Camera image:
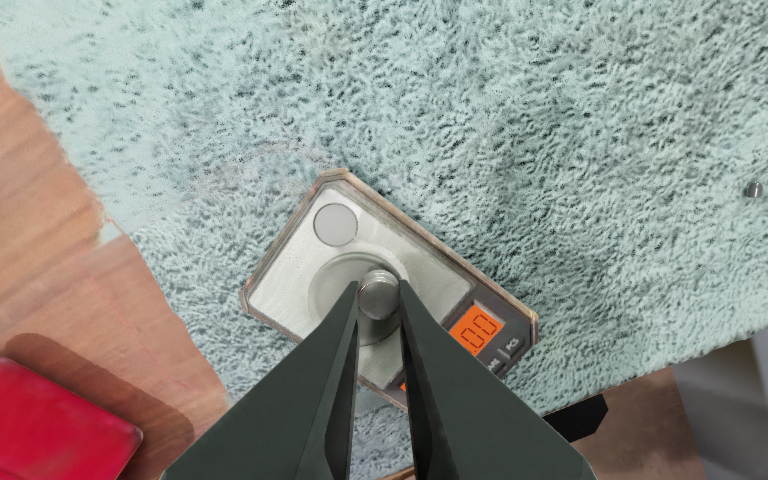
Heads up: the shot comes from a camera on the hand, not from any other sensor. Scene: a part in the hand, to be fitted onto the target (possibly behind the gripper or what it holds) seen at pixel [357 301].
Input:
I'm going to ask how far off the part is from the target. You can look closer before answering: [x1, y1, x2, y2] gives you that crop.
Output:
[270, 130, 540, 400]
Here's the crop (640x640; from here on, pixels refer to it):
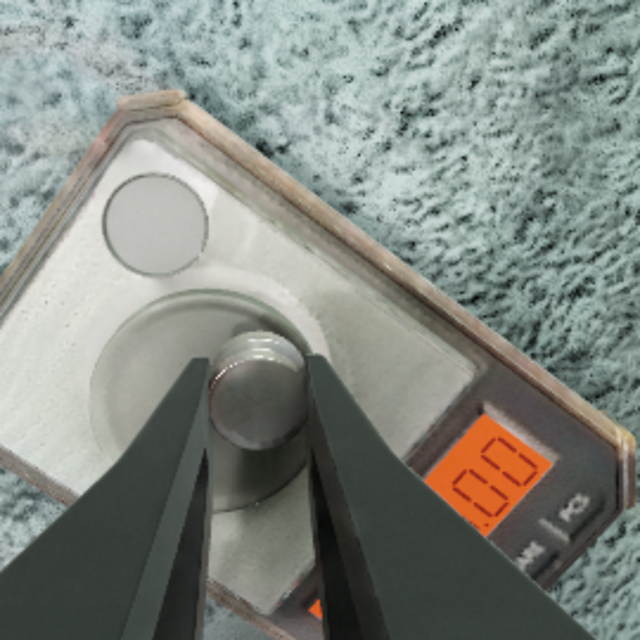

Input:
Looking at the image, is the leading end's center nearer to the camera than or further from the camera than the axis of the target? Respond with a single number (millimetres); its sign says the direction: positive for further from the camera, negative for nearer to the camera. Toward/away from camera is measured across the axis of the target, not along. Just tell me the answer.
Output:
-11.4

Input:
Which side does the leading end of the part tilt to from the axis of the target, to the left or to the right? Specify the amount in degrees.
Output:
0°

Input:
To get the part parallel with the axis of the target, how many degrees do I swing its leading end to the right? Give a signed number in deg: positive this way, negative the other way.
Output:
0

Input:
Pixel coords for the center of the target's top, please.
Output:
(207, 407)

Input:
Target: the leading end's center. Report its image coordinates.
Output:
(258, 375)

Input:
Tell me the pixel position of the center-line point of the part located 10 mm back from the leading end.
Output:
(258, 402)

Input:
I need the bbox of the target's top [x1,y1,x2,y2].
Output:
[88, 293, 324, 512]

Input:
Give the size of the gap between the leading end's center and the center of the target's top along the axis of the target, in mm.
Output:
8.9

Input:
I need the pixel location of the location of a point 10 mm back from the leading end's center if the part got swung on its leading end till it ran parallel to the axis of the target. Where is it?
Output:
(258, 399)

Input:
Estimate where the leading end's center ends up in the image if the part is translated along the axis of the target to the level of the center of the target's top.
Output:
(258, 356)

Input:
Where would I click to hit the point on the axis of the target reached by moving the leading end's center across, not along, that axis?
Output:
(203, 429)
